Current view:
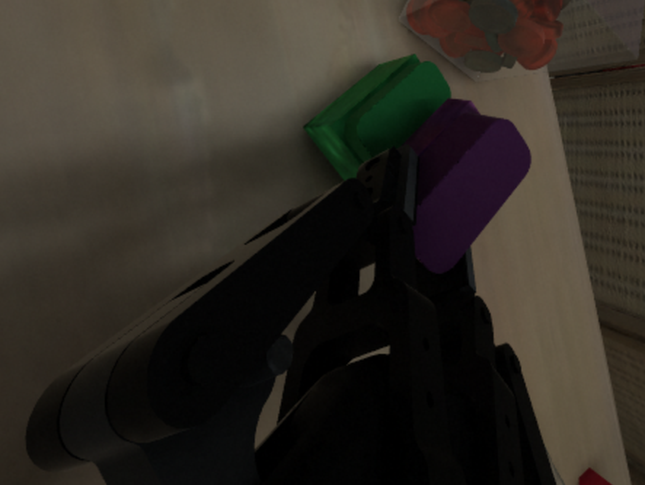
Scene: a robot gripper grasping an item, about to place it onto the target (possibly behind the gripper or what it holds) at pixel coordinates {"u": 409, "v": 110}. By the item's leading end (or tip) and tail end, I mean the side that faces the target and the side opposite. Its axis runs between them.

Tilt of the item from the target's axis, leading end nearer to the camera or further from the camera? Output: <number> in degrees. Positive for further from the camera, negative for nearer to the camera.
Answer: 7

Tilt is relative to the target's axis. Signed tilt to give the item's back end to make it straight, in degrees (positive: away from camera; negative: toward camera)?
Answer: +7°

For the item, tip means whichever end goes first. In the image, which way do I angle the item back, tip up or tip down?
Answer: Tip down

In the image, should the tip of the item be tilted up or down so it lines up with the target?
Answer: down

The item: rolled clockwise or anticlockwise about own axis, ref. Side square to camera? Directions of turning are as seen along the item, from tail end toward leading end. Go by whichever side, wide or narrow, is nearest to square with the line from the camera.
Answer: clockwise

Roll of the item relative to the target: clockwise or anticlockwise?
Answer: anticlockwise

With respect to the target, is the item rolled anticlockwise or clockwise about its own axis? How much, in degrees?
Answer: 4 deg anticlockwise

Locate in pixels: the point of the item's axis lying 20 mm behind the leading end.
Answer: (445, 178)

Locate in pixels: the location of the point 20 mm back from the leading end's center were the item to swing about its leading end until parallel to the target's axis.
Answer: (450, 171)

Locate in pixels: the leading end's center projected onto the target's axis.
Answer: (419, 109)

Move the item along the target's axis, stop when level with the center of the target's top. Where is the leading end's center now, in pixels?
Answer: (411, 165)

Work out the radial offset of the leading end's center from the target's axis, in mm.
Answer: 26
